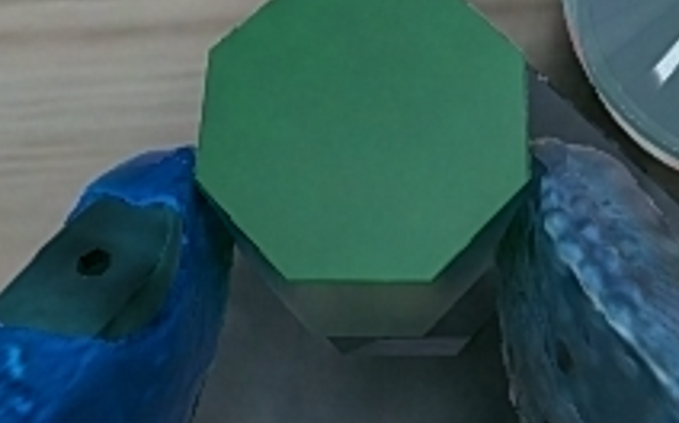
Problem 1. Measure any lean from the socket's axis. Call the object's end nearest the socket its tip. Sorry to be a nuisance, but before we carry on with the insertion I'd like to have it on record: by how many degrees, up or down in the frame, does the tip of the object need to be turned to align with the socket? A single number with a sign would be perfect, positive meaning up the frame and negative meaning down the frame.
+13°
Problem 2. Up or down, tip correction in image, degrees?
Up 13°
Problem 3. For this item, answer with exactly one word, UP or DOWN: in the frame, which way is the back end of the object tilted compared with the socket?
UP
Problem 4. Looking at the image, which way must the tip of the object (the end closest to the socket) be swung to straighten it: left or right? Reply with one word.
right
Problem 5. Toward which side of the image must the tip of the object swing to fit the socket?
Right
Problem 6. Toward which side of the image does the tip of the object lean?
Left
